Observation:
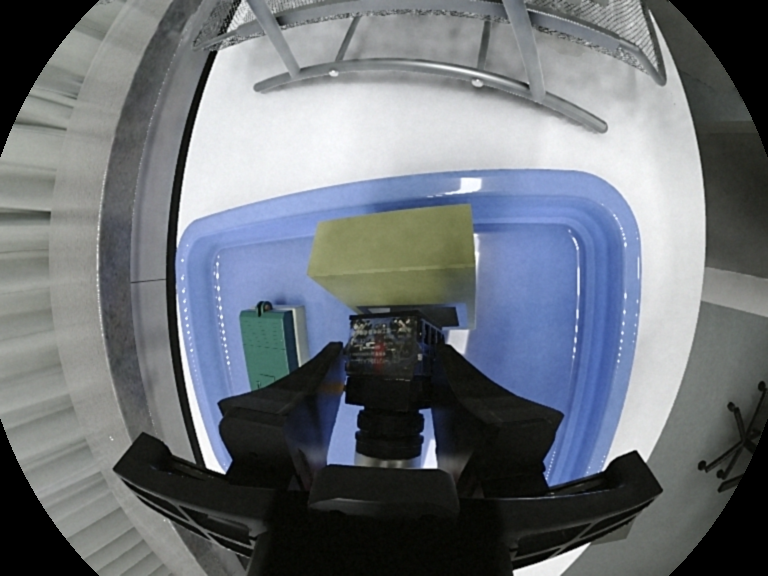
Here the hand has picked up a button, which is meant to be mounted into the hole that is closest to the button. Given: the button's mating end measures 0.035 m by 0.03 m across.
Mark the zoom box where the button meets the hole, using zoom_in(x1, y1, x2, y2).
zoom_in(240, 260, 520, 540)
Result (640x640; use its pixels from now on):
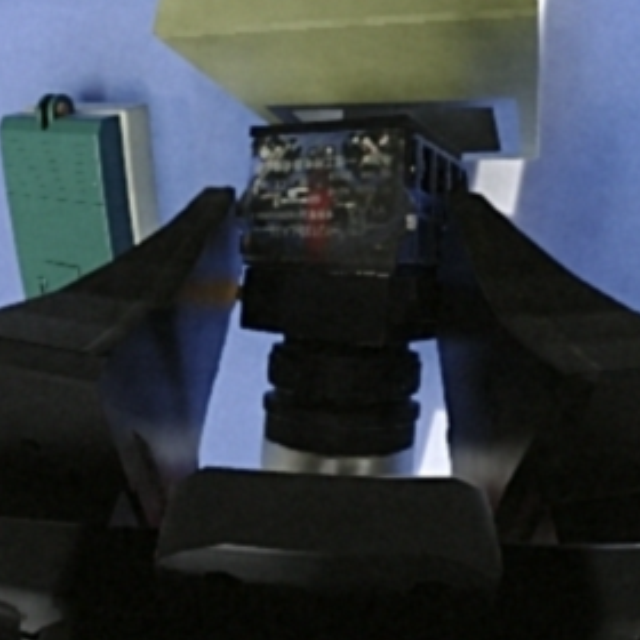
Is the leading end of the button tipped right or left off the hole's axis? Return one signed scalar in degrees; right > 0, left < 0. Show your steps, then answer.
Leading end at [360, 139]
50 mm back along its center line: [342, 391]
If it were straight, that would be at [340, 392]
The difference has a component of 1.6 px right
At about 5.31 px/mm, that's 1.6 / 5.31 = 0.3 mm
Its back end leans asin(0.3 / 50) = 0° that way
Answer: 0
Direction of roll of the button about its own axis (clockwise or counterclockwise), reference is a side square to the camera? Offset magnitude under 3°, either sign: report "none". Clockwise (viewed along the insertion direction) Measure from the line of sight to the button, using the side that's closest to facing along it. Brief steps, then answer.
Across its leading end, its midline runs from [290, 143] to [438, 134]
Square to the camera, that would run from [278, 134] to [442, 144]
So it's rolled about 28° counterclockwise
Answer: Counterclockwise
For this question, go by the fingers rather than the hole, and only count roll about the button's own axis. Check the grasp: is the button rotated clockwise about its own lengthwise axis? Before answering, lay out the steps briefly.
Across its leading end, its midline runs from [290, 143] to [438, 134]
Square in the fingers, that would run from [278, 134] to [442, 144]
So it's rolled about 28° counterclockwise
Answer: No
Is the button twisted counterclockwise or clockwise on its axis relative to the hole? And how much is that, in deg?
Counterclockwise, 12°
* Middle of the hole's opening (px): [405, 134]
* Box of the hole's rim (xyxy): [290, 106, 501, 153]
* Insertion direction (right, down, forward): [0.08, -0.93, 0.37]
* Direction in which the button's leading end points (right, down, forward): [0.07, -0.94, 0.35]
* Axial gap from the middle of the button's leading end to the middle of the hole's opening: 1.7 mm
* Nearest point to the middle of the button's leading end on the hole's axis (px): [404, 142]
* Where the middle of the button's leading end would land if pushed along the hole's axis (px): [360, 131]
